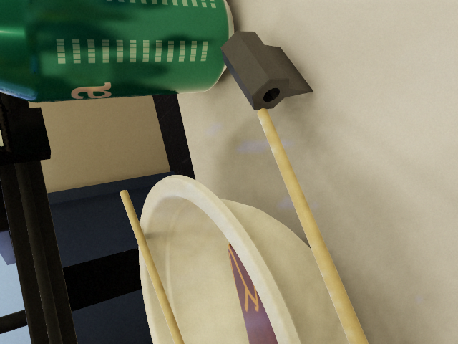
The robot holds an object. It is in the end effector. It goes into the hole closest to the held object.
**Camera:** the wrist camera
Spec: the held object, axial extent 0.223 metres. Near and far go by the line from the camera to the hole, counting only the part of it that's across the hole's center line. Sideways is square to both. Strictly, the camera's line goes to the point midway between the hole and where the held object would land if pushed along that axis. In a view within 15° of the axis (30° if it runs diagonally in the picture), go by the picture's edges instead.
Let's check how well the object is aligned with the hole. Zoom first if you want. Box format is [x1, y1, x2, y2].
[220, 60, 320, 160]
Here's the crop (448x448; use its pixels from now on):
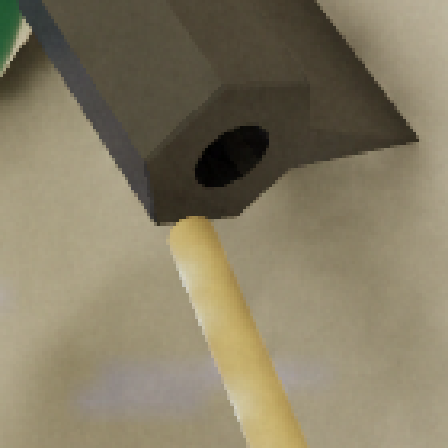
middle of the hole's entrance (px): (231, 156)
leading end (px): (189, 232)
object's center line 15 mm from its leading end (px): (235, 341)
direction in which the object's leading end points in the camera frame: [-0.21, -0.73, 0.65]
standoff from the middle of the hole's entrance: 3.3 mm
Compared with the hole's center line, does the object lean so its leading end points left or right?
right
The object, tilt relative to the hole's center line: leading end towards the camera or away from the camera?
away
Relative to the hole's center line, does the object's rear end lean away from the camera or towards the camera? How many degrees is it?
towards, 16 deg
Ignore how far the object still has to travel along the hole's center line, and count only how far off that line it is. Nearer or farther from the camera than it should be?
farther
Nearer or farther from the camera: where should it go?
nearer
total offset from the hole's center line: 7.2 mm
